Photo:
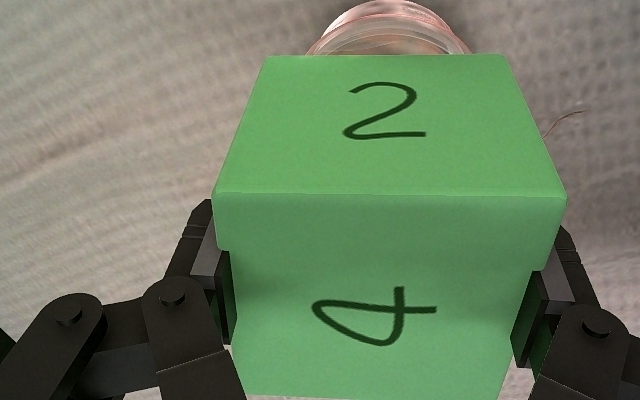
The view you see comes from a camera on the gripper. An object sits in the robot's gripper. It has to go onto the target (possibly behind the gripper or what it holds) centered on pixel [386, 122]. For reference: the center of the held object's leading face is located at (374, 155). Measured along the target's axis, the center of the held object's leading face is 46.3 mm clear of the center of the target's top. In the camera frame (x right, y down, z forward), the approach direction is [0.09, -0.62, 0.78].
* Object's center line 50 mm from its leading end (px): (373, 261)
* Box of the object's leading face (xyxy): [262, 43, 506, 245]
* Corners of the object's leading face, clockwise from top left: (262, 43), (506, 53), (463, 245), (273, 234)
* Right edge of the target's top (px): (486, 123)
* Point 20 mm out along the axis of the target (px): (385, 149)
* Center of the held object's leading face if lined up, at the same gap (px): (385, 191)
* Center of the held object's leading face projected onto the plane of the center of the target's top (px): (376, 90)

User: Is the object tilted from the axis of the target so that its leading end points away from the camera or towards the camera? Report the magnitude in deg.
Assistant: Away, 1°

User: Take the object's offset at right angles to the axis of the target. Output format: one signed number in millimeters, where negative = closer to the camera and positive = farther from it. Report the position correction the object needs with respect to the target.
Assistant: 14.7

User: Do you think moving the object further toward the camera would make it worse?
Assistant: Yes

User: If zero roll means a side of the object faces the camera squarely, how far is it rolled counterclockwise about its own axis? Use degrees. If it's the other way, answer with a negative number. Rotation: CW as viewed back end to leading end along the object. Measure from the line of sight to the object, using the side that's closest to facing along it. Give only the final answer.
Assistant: -3
